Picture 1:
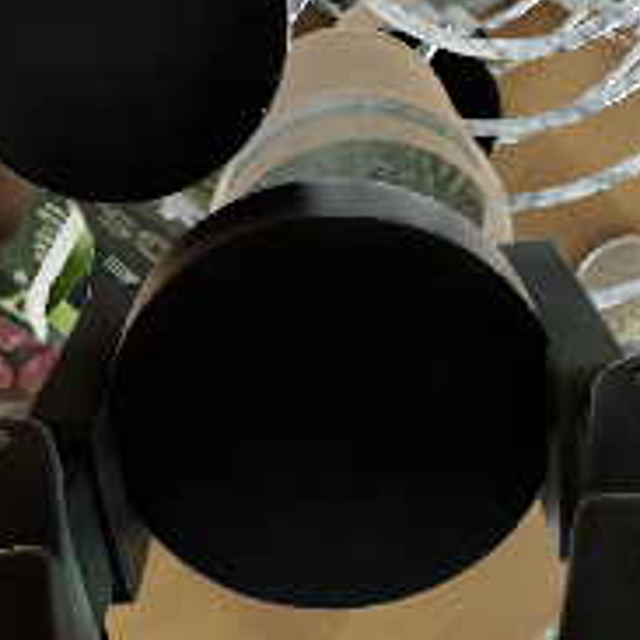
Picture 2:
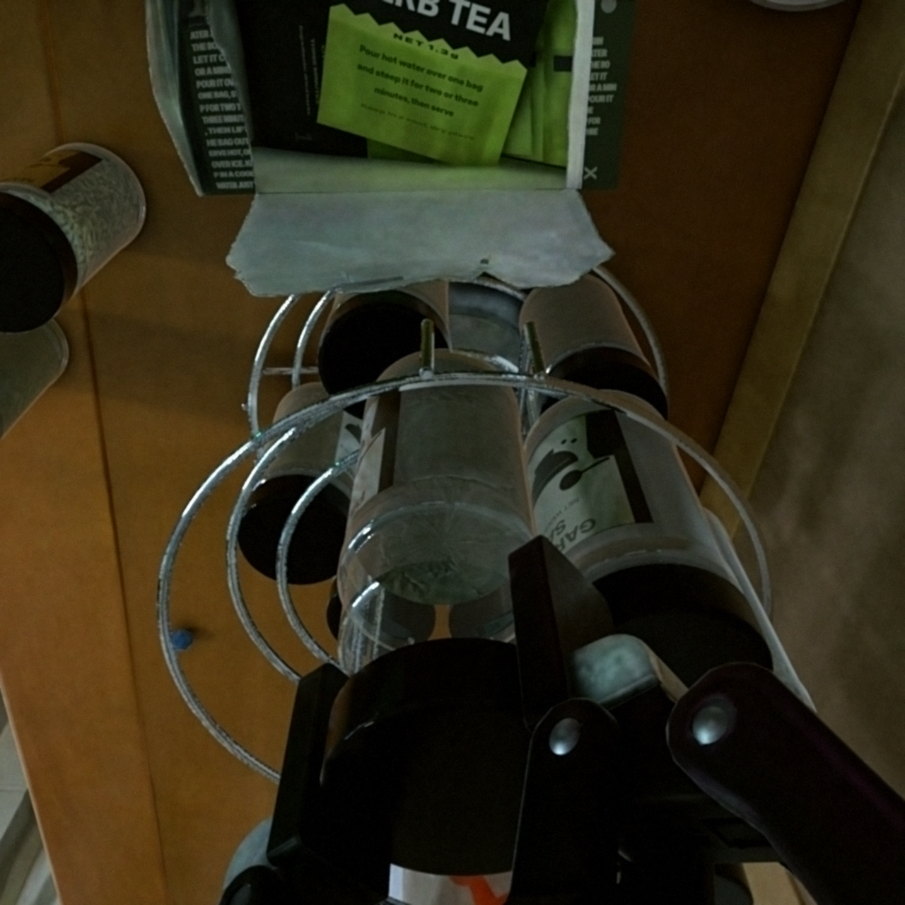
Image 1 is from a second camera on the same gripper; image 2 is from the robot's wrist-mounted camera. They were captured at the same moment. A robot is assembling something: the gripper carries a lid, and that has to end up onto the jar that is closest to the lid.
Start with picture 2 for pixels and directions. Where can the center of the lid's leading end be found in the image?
(462, 731)
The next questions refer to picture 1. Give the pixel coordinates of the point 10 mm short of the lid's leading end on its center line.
(334, 425)
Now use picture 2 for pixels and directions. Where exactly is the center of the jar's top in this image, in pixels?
(441, 589)
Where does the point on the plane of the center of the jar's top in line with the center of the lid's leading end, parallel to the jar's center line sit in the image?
(458, 580)
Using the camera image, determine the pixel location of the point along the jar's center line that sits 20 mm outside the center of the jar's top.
(441, 661)
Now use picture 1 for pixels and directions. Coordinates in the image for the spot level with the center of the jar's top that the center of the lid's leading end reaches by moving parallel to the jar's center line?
(328, 253)
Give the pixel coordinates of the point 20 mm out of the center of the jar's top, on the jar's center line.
(366, 307)
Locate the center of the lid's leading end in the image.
(331, 378)
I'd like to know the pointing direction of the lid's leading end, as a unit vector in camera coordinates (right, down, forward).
[0.03, -0.24, 0.97]
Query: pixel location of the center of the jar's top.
(360, 251)
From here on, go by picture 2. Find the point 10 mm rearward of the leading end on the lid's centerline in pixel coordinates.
(462, 784)
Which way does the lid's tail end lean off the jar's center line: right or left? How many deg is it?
left, 1°
